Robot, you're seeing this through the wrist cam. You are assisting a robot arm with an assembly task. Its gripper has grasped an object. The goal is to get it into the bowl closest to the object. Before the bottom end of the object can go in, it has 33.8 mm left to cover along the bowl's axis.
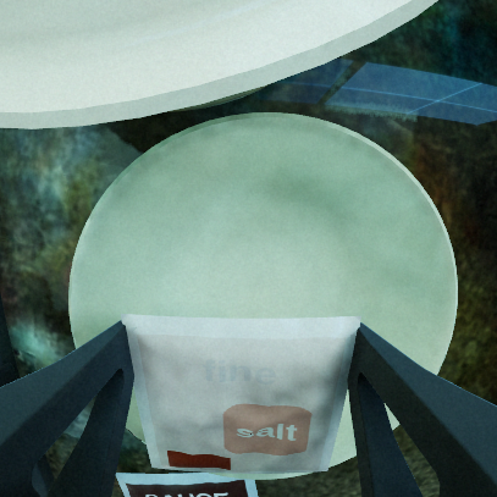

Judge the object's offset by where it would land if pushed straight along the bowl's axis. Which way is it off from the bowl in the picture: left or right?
Left
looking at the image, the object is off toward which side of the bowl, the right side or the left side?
the left side
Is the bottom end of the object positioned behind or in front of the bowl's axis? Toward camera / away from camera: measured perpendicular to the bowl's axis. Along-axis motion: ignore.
Behind
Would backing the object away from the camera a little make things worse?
Yes
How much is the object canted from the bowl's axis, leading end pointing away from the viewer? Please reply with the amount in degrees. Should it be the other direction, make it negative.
-12
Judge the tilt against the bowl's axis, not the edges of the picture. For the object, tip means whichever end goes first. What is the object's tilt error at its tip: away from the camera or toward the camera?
The tip is off by 12° toward the camera.
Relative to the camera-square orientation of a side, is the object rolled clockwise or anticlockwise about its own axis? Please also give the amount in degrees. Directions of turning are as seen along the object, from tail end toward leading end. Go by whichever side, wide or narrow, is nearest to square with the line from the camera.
Anticlockwise, 1°
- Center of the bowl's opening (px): [267, 329]
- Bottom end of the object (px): [239, 411]
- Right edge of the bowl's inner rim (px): [452, 310]
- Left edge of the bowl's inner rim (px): [75, 328]
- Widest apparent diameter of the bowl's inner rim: 379 px
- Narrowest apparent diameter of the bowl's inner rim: 353 px
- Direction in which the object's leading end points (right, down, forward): [0.05, -0.27, 0.96]
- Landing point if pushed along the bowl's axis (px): [241, 363]
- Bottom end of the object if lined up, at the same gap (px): [272, 371]
